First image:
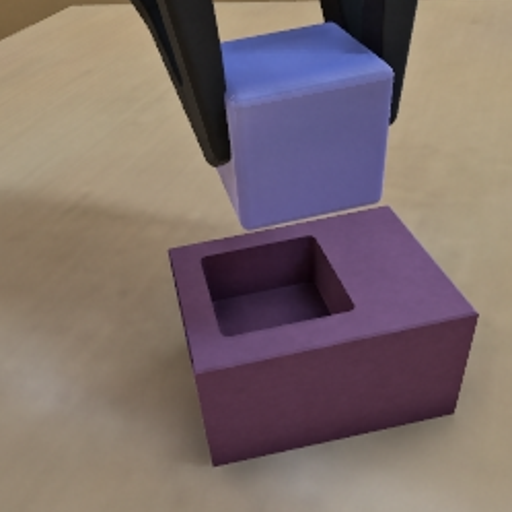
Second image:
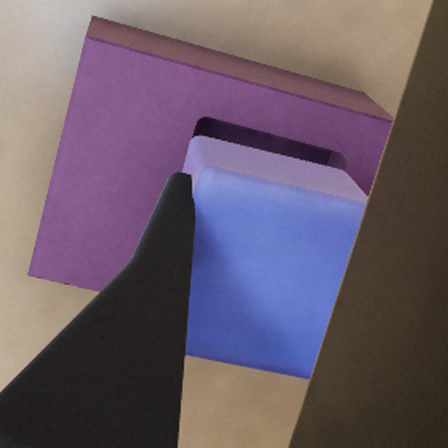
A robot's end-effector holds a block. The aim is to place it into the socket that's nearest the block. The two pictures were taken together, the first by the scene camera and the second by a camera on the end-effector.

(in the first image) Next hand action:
Move the block 0.56 cm left and 0.25 cm farther from the camera. Then slide it straight in.
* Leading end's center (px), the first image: [291, 184]
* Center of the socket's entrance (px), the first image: [271, 281]
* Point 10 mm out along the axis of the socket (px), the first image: [269, 247]
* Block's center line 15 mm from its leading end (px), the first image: [289, 114]
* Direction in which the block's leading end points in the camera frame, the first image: [0.11, 0.71, 0.69]
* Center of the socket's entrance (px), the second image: [252, 213]
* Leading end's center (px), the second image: [248, 232]
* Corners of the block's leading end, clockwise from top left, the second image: [191, 131], [348, 169], [301, 325], [150, 293]
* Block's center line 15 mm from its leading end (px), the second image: [259, 258]
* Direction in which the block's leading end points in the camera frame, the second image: [-0.13, -0.30, 0.94]
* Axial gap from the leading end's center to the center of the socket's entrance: 2.72 cm
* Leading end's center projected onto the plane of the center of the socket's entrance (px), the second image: [234, 190]
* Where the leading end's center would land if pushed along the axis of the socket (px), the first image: [294, 286]
